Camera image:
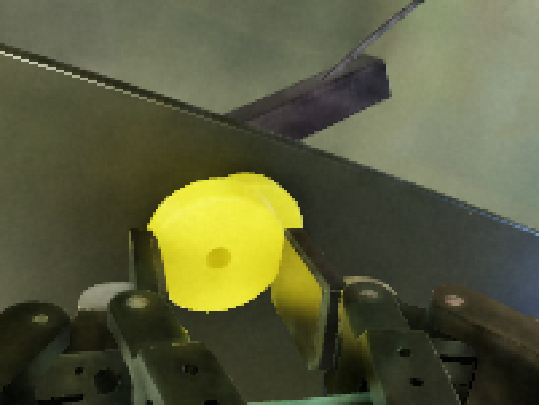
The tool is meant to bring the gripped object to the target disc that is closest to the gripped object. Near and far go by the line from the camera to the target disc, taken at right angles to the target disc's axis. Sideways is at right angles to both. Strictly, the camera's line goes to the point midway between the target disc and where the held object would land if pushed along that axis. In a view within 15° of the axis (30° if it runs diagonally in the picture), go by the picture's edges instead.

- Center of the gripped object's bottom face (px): (211, 236)
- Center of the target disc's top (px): (249, 243)
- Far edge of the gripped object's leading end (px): (245, 277)
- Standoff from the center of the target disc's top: 6.9 mm
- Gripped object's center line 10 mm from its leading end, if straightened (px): (224, 253)
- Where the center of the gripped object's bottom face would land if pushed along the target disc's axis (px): (203, 225)
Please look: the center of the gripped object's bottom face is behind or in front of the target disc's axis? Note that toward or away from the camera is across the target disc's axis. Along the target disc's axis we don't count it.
In front
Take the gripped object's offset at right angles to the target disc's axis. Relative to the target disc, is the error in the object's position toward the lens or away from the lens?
Toward the lens
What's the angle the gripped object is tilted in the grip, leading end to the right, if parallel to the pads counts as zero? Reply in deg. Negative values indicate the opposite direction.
-1
